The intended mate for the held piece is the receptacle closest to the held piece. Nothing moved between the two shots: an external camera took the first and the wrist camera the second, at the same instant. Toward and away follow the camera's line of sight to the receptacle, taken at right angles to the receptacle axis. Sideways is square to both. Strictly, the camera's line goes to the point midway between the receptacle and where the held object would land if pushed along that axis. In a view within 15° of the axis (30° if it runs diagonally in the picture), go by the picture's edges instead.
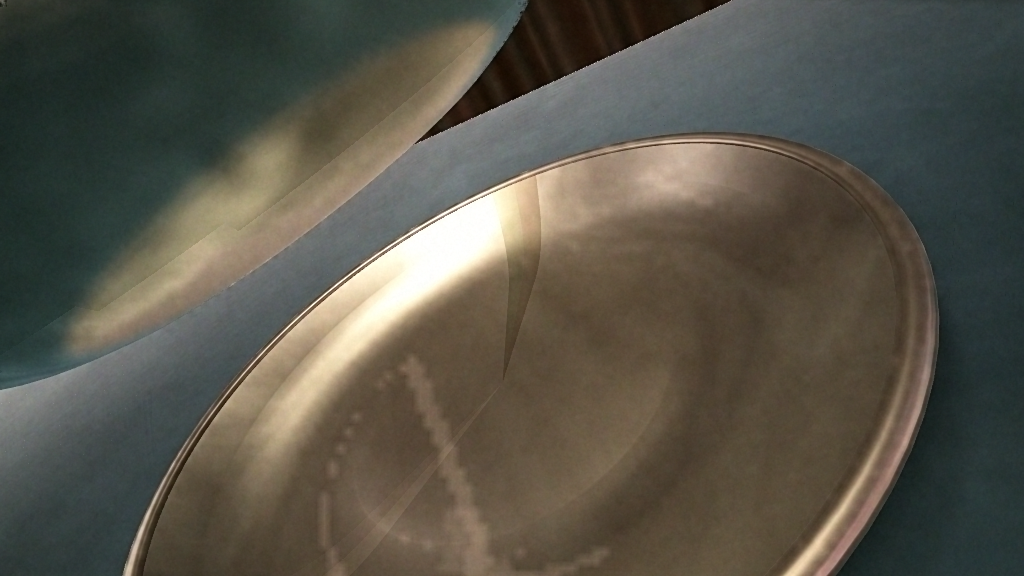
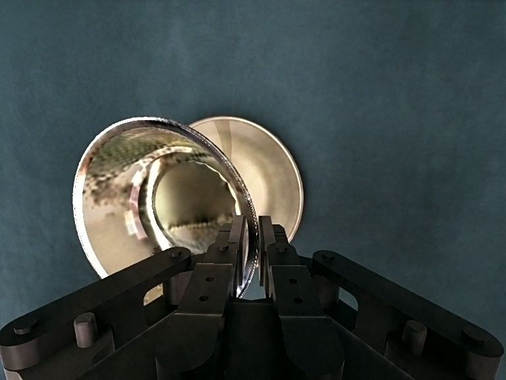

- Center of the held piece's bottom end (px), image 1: (296, 175)
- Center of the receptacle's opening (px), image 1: (467, 328)
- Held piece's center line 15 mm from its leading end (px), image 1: (222, 89)
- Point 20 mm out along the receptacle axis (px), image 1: (408, 238)
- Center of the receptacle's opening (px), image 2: (223, 197)
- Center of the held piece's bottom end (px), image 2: (193, 208)
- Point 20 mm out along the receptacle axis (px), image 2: (214, 202)
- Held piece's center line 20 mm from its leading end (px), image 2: (177, 216)
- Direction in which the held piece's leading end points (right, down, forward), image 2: [0.32, -0.21, 0.92]
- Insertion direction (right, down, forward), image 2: [0.25, -0.17, 0.95]
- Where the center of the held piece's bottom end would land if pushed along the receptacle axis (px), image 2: (212, 198)
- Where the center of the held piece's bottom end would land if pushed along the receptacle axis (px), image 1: (421, 349)
